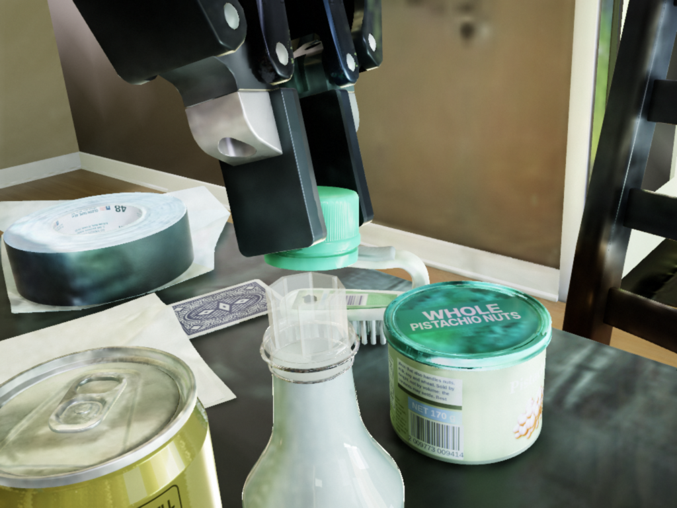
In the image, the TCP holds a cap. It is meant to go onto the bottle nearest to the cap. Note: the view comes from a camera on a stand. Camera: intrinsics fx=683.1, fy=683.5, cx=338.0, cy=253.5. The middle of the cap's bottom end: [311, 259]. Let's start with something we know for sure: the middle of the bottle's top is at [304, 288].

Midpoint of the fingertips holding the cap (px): [312, 239]
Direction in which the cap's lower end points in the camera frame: [0.00, 0.97, 0.23]
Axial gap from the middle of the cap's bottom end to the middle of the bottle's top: 4.9 mm
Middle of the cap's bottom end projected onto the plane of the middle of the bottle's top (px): [312, 276]
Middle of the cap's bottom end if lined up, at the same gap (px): [303, 271]
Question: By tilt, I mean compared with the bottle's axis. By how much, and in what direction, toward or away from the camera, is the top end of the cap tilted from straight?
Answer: 9° away from the camera
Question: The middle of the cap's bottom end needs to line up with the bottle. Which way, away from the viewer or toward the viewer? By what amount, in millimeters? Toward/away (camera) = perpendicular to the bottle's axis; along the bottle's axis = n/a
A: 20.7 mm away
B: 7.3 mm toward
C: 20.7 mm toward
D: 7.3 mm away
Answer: B
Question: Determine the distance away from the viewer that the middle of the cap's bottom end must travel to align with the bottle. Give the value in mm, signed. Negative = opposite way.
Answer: -7.3
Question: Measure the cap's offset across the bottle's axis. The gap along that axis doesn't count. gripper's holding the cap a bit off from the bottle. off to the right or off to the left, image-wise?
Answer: to the right
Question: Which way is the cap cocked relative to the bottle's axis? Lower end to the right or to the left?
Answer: Left
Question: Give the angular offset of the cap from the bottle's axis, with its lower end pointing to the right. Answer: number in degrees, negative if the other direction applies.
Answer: -4
